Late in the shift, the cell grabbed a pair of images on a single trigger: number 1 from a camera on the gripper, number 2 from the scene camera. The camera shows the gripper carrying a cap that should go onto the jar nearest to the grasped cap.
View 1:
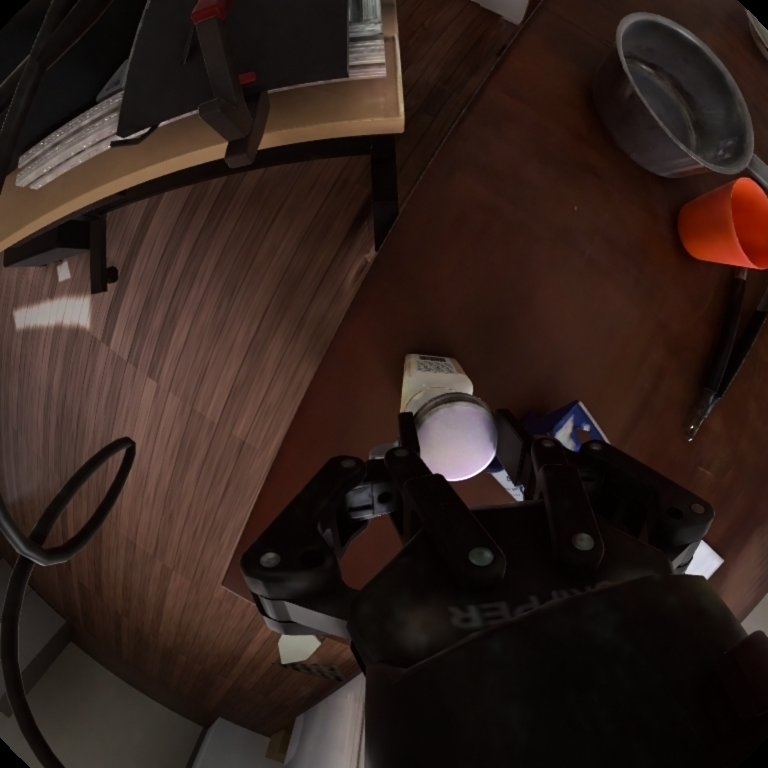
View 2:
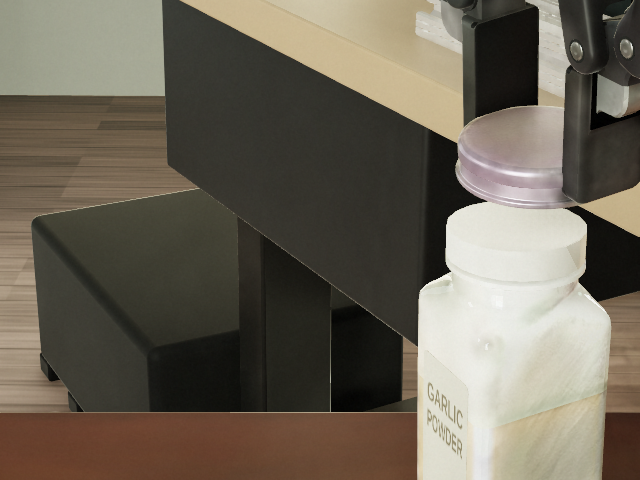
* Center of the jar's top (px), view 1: [438, 426]
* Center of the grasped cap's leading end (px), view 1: [452, 433]
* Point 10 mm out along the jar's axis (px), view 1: [440, 433]
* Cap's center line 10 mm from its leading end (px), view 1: [456, 443]
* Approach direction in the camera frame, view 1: [0.06, -0.24, 0.97]
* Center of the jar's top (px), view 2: [516, 224]
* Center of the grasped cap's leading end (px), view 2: [537, 172]
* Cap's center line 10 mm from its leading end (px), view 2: [538, 139]
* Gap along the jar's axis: 17 mm
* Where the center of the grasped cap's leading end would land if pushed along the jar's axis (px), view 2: [535, 229]
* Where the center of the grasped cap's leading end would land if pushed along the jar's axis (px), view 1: [449, 422]

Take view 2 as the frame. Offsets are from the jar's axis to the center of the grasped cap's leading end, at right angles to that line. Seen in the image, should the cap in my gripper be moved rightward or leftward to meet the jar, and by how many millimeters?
Leftward, 5 mm

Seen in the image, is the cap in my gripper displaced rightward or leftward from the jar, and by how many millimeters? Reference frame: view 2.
Rightward, 5 mm

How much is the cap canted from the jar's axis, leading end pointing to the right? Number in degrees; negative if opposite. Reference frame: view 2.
2

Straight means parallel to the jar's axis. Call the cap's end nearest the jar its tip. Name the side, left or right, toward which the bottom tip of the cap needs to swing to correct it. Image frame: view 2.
left

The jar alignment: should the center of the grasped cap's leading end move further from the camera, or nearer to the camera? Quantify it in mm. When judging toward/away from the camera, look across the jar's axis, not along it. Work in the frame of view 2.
3 mm further

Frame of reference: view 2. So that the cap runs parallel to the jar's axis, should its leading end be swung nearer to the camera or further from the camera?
Nearer

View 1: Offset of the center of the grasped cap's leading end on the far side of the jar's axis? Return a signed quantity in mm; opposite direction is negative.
-1

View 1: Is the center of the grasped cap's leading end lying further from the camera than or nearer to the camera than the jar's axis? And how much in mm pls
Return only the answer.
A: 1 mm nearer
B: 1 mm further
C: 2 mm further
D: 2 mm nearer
A

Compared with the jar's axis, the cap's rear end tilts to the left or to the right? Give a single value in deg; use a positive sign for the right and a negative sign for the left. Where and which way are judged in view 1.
2

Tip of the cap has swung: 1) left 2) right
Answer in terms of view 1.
1
